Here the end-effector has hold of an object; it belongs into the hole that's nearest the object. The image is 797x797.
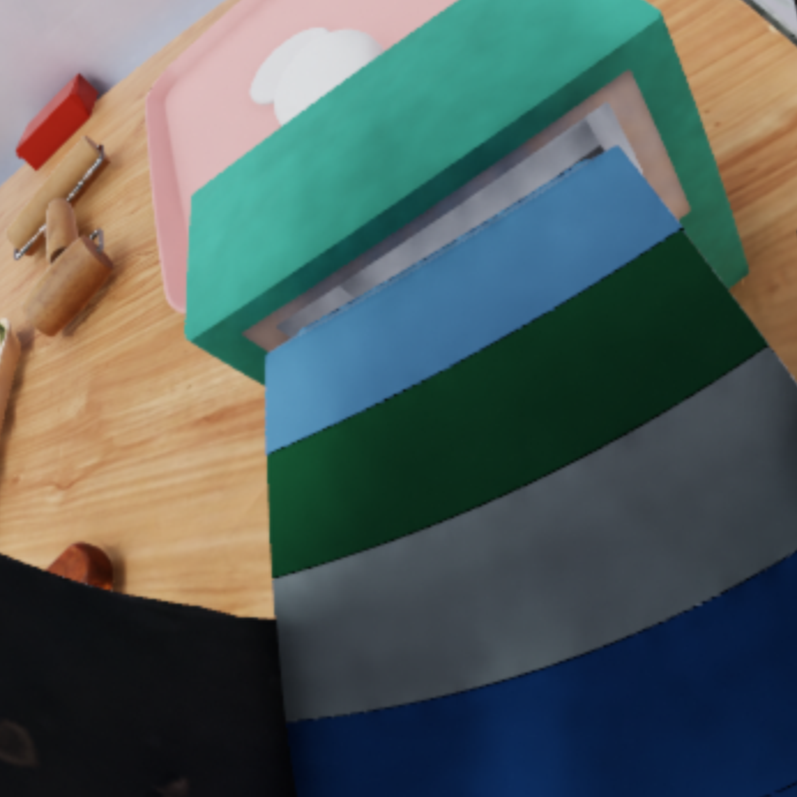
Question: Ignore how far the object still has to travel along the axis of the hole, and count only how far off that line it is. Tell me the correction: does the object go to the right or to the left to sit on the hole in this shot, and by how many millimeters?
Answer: To the right, 3 millimeters
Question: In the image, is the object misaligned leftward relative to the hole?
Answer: Yes
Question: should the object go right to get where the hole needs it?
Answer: yes
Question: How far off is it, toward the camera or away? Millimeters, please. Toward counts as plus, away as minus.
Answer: +4 mm
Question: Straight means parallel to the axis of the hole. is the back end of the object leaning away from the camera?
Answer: no
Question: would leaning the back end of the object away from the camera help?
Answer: yes
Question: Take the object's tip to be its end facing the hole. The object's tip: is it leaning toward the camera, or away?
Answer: away
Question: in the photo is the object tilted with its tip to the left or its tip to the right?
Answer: right
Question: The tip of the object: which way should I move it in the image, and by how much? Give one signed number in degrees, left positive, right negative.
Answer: 4.9°
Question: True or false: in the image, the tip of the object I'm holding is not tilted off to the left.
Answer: True
